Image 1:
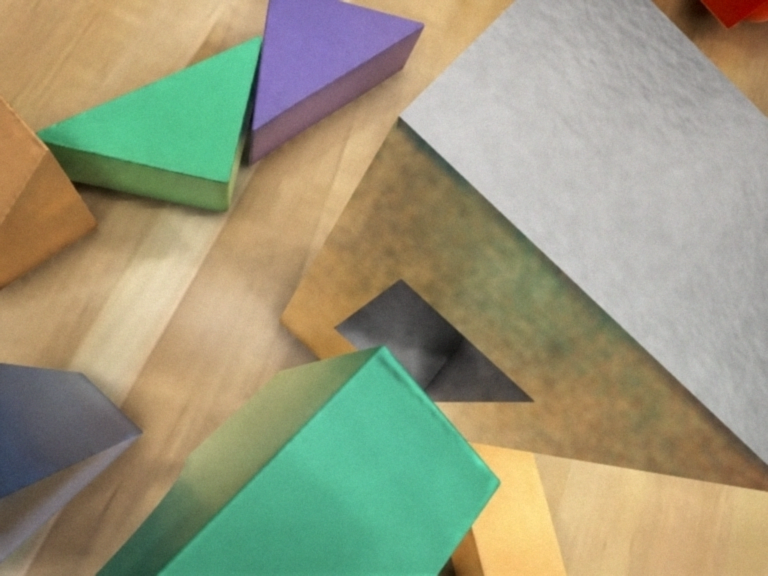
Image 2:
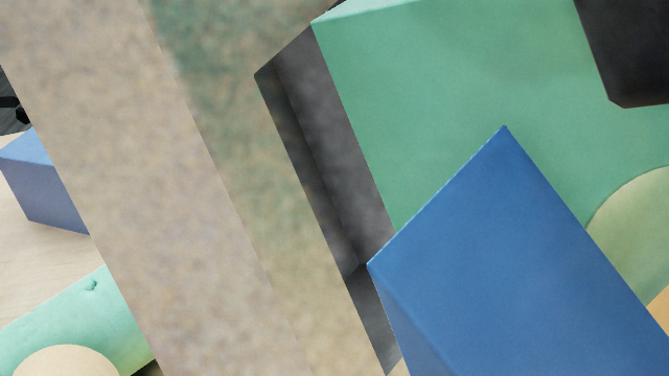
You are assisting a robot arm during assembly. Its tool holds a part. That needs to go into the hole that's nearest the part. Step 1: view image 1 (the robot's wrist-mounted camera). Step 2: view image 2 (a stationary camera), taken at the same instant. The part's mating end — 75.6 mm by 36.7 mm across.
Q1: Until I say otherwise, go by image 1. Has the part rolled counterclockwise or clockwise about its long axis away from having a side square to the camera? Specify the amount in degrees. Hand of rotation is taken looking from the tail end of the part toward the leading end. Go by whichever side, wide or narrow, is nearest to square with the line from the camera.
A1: 17° clockwise
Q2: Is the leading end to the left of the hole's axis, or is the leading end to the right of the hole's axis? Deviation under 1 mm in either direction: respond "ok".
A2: ok
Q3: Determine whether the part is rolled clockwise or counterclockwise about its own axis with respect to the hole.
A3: clockwise
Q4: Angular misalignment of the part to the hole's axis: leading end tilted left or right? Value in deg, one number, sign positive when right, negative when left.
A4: 4
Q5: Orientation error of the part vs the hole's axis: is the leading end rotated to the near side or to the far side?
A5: far side
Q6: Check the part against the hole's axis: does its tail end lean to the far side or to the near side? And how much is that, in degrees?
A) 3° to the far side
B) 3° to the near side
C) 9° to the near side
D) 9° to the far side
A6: C
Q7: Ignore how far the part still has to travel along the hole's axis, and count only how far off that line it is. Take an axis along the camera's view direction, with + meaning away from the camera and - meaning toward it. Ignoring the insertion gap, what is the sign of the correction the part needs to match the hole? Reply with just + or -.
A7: +
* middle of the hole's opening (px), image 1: (410, 356)
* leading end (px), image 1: (366, 412)
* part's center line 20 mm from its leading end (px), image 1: (310, 473)
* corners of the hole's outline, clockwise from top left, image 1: (333, 327), (401, 278), (535, 402), (416, 402)
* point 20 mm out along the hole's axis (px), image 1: (365, 412)
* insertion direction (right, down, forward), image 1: [0.62, -0.71, 0.33]
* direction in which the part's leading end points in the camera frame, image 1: [0.64, -0.61, 0.46]
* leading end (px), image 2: (434, 154)
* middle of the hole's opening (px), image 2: (372, 182)
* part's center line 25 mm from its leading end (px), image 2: (525, 147)
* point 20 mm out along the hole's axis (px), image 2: (446, 184)
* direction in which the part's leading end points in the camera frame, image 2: [-0.65, 0.04, 0.76]
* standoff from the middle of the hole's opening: 21.1 mm
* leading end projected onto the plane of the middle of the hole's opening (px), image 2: (356, 154)
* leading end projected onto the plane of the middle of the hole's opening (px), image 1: (416, 350)
